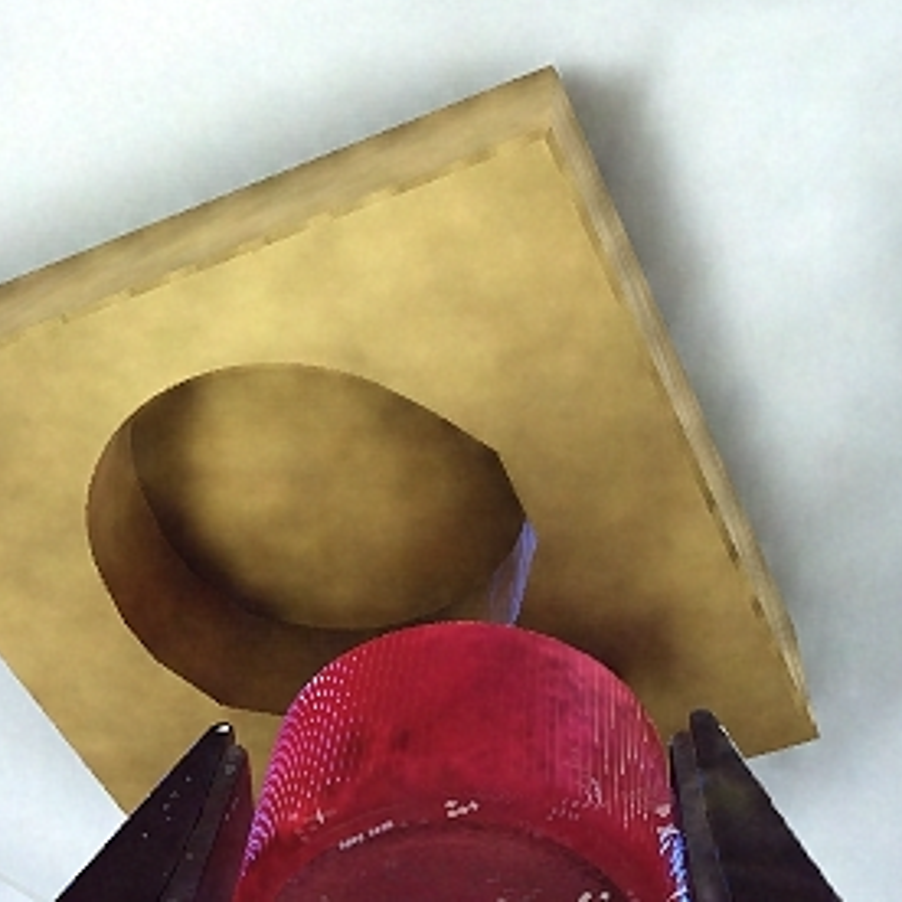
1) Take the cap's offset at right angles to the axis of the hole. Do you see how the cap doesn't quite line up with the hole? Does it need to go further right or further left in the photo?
It needs to go further left.
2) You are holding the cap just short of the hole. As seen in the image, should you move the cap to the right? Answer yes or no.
No
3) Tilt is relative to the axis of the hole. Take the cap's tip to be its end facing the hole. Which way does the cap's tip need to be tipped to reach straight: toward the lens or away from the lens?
Toward the lens, by 5°.
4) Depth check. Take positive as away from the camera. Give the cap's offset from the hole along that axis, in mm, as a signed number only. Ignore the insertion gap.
+14.8
